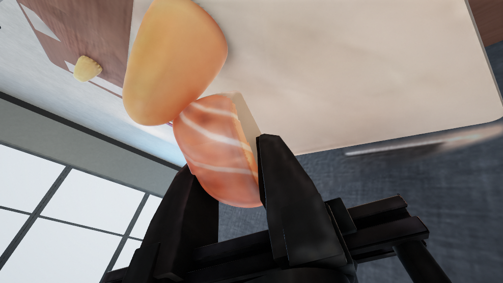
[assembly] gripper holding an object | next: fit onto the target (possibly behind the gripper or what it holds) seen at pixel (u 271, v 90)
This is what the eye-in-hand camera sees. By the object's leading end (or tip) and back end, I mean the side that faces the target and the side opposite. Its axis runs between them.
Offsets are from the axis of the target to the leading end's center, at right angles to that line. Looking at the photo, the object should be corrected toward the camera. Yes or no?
Yes
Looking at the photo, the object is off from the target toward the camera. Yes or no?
No
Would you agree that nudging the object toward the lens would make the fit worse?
No
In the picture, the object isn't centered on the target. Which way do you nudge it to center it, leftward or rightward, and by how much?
Rightward, 9.1 mm
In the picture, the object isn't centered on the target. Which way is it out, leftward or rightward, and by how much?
Leftward, 9.1 mm
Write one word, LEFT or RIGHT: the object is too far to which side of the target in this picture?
LEFT
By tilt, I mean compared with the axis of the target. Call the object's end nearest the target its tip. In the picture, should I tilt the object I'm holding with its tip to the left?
No
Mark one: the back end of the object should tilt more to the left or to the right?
left
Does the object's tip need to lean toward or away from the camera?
It needs to lean toward the camera.
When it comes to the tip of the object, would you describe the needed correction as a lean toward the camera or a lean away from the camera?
Toward
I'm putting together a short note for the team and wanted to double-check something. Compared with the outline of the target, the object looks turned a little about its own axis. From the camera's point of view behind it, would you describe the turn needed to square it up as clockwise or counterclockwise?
Counterclockwise
